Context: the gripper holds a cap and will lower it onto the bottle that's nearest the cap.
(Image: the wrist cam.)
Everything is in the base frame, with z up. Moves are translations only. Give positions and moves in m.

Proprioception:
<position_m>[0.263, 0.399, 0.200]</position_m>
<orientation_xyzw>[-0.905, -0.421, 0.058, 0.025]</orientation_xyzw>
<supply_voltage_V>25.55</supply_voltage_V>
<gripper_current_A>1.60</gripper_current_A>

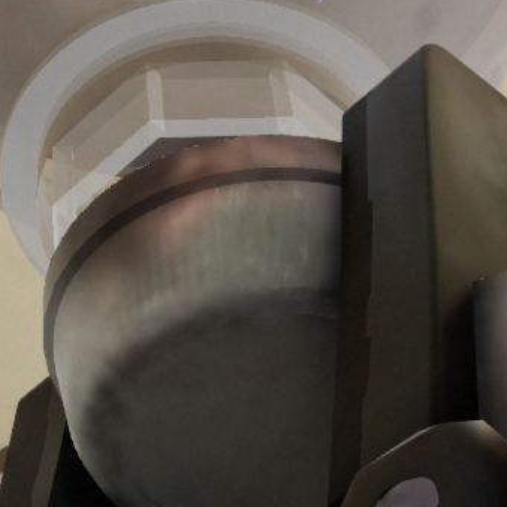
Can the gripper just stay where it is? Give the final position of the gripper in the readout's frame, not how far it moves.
[0.263, 0.399, 0.200]

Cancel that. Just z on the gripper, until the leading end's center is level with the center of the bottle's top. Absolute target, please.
[0.263, 0.399, 0.195]
